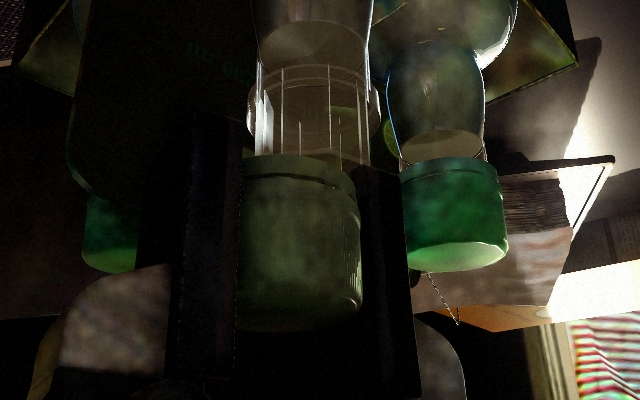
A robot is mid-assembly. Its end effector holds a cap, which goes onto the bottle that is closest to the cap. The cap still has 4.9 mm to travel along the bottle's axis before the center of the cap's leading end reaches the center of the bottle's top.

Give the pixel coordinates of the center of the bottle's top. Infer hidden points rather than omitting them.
(314, 176)
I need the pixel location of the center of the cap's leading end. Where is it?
(279, 193)
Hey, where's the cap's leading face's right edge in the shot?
(355, 192)
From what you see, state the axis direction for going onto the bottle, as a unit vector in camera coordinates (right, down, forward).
[-0.02, -0.92, 0.40]
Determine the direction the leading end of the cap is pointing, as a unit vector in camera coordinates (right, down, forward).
[-0.03, -0.89, 0.46]
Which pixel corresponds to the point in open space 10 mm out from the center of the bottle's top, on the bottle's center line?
(315, 230)
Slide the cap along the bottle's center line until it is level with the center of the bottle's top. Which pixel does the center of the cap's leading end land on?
(279, 167)
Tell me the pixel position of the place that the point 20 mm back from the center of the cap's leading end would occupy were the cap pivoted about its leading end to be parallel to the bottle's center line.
(277, 315)
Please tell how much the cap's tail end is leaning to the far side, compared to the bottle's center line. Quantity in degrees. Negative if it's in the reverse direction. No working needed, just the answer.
-4
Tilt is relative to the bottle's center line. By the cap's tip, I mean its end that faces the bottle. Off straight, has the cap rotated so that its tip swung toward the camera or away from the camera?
Away from the camera
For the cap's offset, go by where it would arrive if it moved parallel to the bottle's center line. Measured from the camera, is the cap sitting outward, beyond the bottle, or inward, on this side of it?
Inward
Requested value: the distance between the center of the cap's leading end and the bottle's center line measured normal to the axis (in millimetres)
6.9 mm
